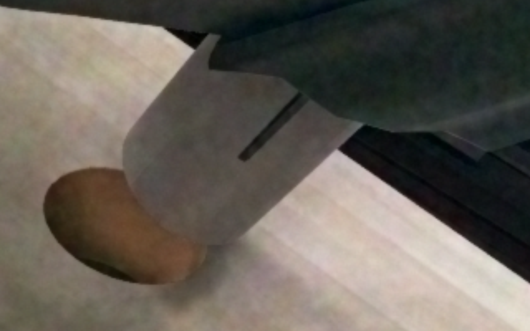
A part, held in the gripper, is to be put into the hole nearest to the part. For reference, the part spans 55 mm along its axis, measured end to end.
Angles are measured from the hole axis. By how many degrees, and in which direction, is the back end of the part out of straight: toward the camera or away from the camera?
8.6°, toward the camera
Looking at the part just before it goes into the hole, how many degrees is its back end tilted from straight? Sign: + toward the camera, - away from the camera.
+8.6°
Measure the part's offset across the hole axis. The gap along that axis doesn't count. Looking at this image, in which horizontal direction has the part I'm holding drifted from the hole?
To the right.
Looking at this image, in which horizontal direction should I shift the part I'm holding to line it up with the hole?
To the left.
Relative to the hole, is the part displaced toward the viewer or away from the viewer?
Away from the viewer
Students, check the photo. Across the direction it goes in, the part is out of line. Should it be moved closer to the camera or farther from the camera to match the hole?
Closer
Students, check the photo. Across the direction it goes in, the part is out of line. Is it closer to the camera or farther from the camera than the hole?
Farther
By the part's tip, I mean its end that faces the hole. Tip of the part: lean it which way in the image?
Right
